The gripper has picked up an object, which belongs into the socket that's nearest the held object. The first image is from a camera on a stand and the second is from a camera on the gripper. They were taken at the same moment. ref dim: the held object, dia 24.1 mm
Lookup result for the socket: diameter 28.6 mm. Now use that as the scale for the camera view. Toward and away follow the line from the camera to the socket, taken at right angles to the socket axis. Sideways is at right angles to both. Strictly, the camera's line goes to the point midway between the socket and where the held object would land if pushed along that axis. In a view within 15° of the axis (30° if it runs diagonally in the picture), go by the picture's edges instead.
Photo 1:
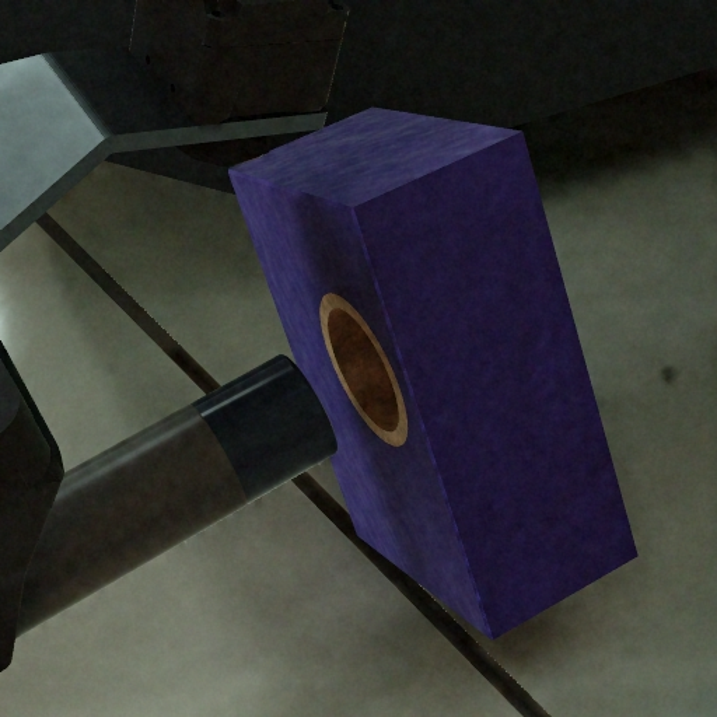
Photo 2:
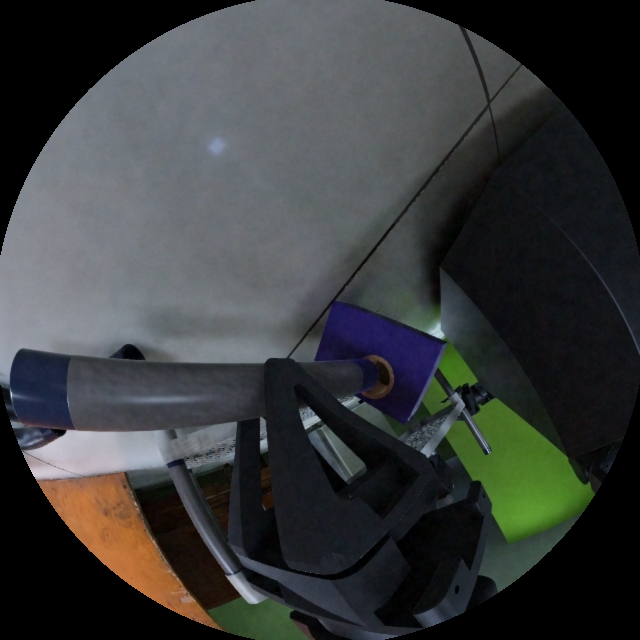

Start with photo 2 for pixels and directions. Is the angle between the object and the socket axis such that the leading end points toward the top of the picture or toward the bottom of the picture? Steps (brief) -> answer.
Leading end at (364, 374)
50 mm back along its center line: (319, 382)
If it were straight, that would be at (323, 388)
The difference has a component of 7.5 px toward the top of the picture
At about 1.76 px/mm, that's 7.5 / 1.76 = 4.3 mm
Its tail end leans asin(4.3 / 50) = 5° that way, so its leading end points toward the bottom of the picture
Final answer: Down

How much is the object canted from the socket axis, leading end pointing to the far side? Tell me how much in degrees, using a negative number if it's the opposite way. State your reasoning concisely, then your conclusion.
If it were straight, the object would be seen about 29° from end-on
It's seen about 30° from end-on
Its tail end leans 30 - 29 = 1° to the far side, so its leading end points to the near side
Final answer: -1
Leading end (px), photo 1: (308, 403)
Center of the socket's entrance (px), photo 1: (362, 370)
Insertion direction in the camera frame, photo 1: [0.85, -0.42, 0.31]
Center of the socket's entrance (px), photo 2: (372, 377)
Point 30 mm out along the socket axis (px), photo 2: (354, 385)
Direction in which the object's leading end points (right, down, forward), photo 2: [0.66, 0.11, 0.74]
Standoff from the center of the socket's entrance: 12.6 mm
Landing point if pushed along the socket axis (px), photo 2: (371, 372)
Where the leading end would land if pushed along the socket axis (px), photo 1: (359, 378)
